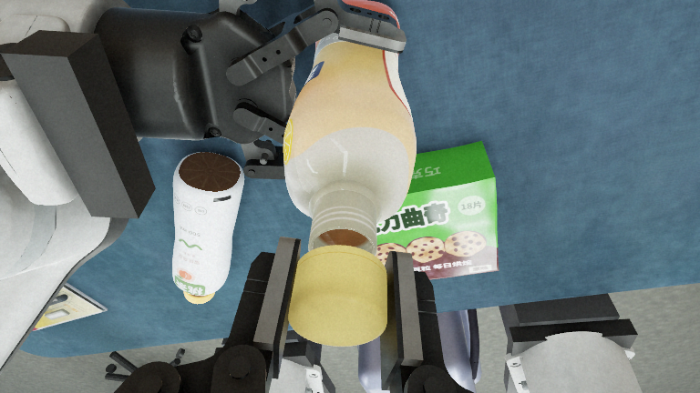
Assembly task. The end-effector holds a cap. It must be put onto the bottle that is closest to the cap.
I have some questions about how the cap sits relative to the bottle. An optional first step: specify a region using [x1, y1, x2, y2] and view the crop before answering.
[250, 160, 440, 350]
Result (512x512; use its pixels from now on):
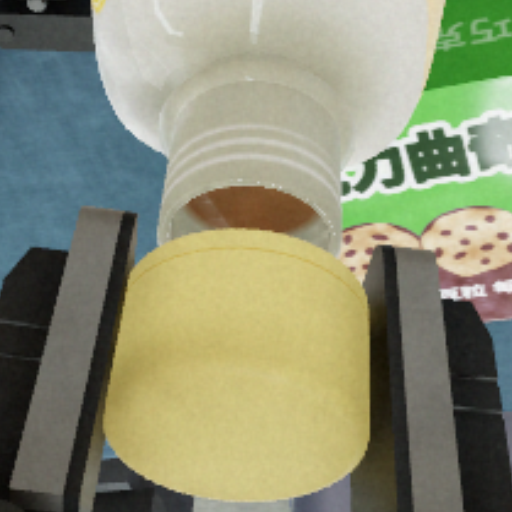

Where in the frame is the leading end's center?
[245, 306]

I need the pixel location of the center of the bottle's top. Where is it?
[249, 242]

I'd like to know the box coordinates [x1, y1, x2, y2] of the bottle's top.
[157, 179, 341, 298]

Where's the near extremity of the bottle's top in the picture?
[253, 178]

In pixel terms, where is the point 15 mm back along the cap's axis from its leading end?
[237, 414]

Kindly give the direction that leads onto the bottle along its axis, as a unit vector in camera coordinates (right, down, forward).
[0.04, -0.68, 0.73]

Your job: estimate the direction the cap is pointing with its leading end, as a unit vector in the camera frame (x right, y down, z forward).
[0.05, -0.68, 0.73]

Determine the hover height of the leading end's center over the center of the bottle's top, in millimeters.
14.4 mm

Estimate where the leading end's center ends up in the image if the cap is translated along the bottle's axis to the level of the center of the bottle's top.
[251, 218]

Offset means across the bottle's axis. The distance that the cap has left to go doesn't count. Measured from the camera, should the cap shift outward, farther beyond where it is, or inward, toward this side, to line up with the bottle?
Outward

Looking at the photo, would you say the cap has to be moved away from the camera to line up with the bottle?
Yes

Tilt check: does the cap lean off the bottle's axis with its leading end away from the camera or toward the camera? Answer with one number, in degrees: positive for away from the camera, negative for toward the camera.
0

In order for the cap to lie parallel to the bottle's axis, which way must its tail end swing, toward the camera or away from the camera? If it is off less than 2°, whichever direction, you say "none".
none
